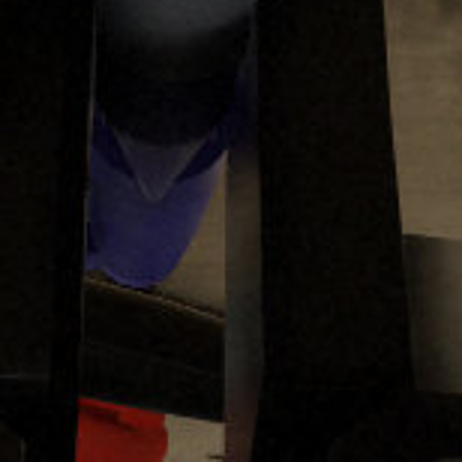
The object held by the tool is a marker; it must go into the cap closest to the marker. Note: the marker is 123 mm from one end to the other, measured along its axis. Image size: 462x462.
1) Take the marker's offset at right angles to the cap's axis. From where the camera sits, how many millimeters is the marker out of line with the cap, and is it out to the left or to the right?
1 mm, to the left
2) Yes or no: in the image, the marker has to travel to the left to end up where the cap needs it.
No
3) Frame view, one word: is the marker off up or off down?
down
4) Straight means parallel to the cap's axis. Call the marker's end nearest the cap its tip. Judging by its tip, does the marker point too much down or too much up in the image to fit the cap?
down
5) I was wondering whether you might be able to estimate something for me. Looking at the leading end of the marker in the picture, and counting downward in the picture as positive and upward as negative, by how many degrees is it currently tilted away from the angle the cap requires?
+7.1°
